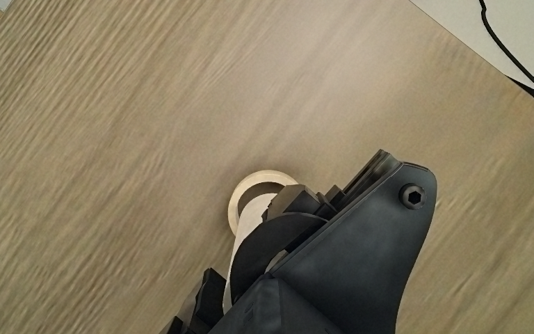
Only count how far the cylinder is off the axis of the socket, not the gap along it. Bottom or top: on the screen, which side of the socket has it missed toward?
top
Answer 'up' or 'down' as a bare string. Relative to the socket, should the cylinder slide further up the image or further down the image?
down
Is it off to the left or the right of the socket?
right
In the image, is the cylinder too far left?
No
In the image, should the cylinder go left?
Yes
